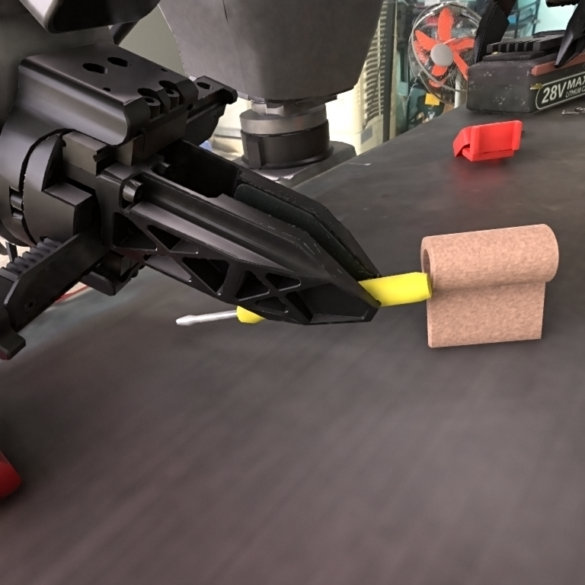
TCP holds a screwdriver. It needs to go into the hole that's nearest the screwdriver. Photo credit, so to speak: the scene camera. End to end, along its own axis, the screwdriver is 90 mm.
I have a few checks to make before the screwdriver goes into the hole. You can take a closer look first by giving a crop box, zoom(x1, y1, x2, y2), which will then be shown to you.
zoom(360, 240, 490, 370)
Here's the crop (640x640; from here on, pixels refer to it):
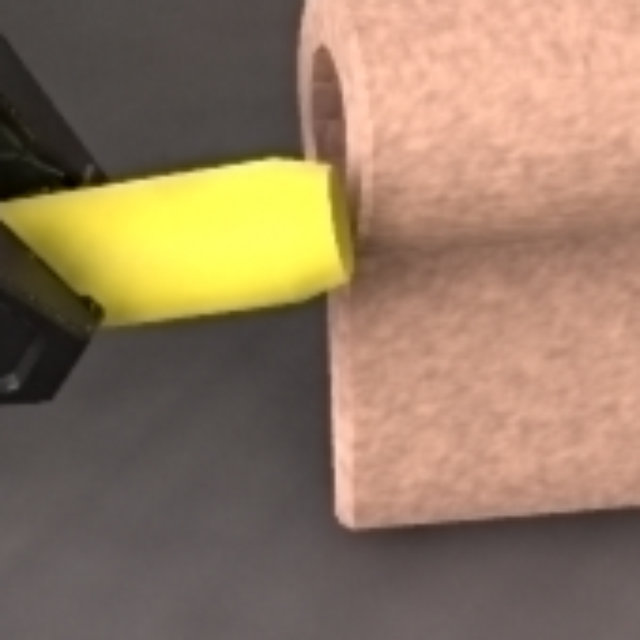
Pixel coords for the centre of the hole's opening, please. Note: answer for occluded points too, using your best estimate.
(328,122)
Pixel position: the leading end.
(340,222)
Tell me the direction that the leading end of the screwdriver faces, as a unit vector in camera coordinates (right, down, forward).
[0.89, -0.14, -0.43]
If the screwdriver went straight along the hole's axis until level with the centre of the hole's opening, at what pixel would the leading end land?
(365,220)
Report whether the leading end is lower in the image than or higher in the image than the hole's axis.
lower
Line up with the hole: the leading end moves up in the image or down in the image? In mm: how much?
up, 6 mm
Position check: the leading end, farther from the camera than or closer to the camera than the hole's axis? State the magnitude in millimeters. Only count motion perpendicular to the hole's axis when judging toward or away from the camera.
closer, 7 mm
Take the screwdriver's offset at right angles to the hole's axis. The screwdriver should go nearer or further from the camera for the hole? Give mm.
Further, 7 mm.
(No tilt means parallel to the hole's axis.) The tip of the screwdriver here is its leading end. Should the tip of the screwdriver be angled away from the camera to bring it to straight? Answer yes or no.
yes
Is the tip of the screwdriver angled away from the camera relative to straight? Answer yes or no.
no
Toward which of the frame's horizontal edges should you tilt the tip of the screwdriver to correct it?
Toward the bottom edge
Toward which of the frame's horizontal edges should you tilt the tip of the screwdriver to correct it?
Toward the bottom edge
